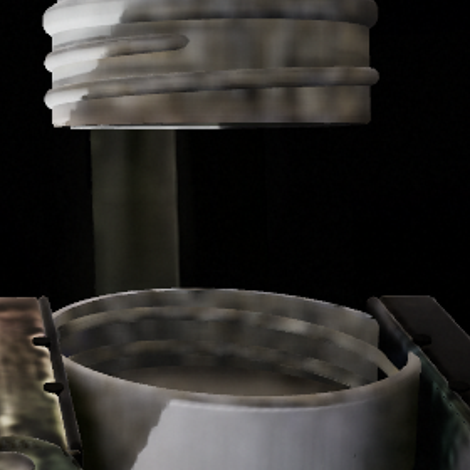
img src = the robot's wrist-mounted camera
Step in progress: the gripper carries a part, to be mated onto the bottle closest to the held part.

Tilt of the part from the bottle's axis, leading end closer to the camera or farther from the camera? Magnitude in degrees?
10° closer

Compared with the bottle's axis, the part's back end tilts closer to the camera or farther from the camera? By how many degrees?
10° farther

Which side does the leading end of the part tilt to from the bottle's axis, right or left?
Right

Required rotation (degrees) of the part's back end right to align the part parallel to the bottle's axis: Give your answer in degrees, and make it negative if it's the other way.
2

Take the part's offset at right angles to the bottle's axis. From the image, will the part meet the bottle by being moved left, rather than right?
Yes

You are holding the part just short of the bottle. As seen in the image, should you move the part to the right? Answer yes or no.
No
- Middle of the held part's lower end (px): (224,336)
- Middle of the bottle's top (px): (208,125)
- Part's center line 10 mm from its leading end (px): (221,426)
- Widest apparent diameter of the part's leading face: 386 px
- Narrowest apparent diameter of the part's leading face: 110 px
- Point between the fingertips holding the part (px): (200,377)
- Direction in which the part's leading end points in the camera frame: [-0.01, -0.99, -0.15]
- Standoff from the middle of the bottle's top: 0.0227 m
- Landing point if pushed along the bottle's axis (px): (221,124)
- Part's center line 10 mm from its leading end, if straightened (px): (225,430)
